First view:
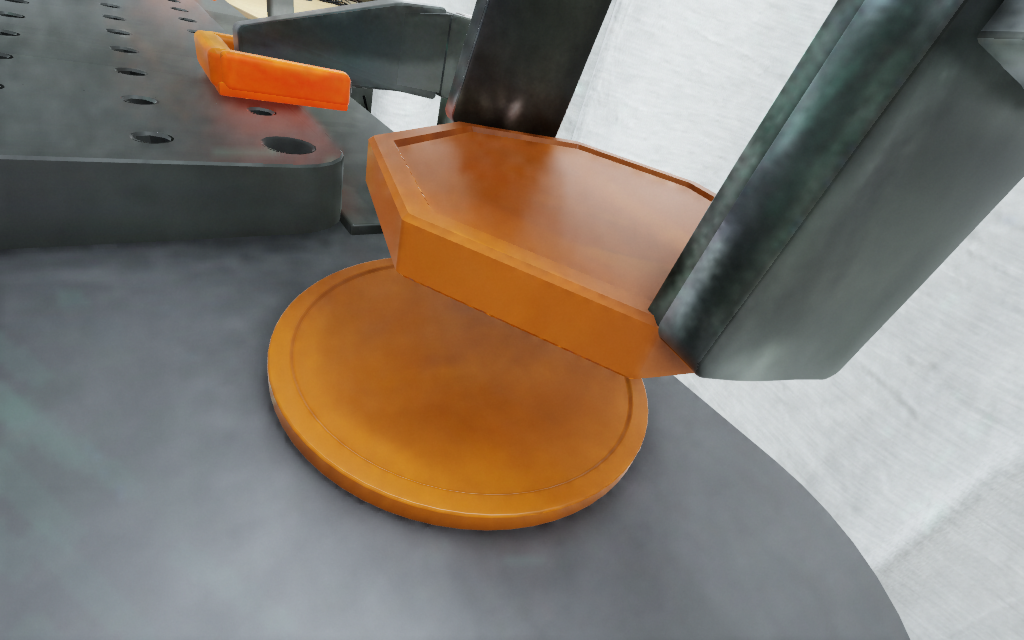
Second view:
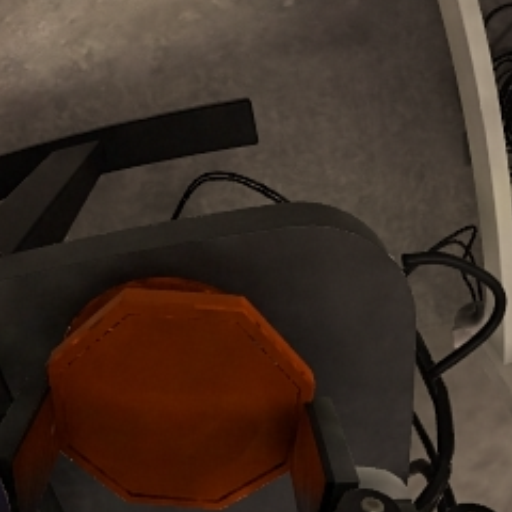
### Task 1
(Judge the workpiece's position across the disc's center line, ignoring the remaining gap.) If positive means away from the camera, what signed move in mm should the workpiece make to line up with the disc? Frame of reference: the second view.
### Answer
+12.0 mm
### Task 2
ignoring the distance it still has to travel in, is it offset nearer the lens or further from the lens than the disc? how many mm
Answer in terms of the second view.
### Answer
nearer the lens, 12.0 mm
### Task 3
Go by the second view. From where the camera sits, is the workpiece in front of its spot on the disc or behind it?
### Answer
in front
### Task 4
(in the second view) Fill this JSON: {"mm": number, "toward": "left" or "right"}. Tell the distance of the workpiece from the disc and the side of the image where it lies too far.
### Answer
{"mm": 4.0, "toward": "right"}
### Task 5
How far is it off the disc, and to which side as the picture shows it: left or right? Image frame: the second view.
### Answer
4.0 mm to the right
